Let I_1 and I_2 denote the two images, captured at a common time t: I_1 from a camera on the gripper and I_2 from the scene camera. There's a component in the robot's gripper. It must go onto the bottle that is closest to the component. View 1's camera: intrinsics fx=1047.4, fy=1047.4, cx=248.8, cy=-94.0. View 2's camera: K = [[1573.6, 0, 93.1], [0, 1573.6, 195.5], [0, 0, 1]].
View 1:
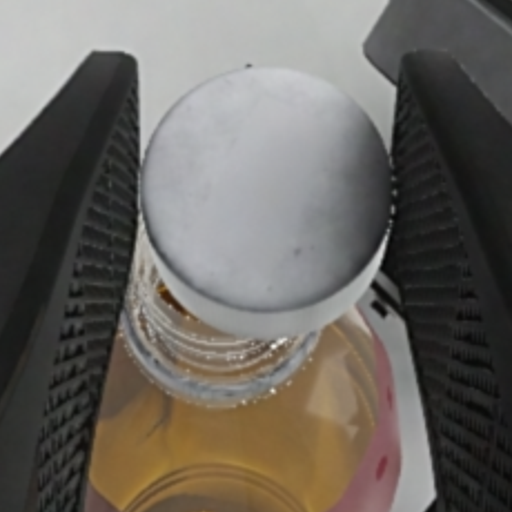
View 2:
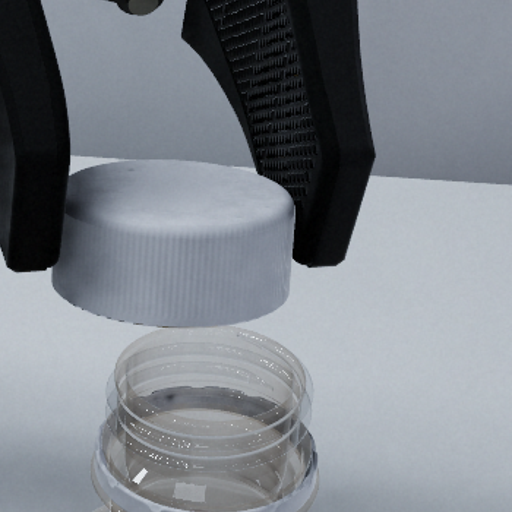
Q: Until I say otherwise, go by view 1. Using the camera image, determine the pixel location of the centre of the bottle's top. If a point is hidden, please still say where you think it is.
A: [221, 246]
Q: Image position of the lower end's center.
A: [266, 215]
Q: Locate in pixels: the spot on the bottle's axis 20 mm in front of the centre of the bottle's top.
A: [224, 166]
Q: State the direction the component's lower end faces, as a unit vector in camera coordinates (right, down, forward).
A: [0.02, 0.60, 0.80]
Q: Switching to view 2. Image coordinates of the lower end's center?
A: [169, 285]
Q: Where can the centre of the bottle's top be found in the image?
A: [211, 370]
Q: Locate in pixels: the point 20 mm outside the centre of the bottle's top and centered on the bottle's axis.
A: [219, 234]
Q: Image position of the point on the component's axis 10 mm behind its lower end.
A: [173, 210]
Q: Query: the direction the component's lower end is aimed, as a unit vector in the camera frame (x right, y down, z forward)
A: [-0.04, 0.96, 0.29]
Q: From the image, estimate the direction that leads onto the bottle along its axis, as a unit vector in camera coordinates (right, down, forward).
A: [-0.02, 0.90, 0.44]
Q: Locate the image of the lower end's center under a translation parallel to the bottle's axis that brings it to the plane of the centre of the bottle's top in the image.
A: [166, 366]
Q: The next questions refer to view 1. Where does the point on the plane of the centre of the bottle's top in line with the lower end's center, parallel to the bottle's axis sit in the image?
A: [263, 261]
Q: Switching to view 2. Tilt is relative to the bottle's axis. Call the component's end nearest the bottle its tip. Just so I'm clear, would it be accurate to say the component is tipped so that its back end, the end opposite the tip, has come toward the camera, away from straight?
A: No
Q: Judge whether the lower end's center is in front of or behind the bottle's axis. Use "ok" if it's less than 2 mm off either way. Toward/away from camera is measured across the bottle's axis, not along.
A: ok
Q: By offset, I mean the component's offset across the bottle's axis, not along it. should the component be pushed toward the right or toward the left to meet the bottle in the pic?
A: toward the right
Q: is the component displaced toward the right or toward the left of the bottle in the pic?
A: toward the left
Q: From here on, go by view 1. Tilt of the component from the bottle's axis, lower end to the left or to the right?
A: right
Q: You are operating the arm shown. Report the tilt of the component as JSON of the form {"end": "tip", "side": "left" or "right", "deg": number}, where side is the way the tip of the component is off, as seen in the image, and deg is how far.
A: {"end": "tip", "side": "right", "deg": 2.7}
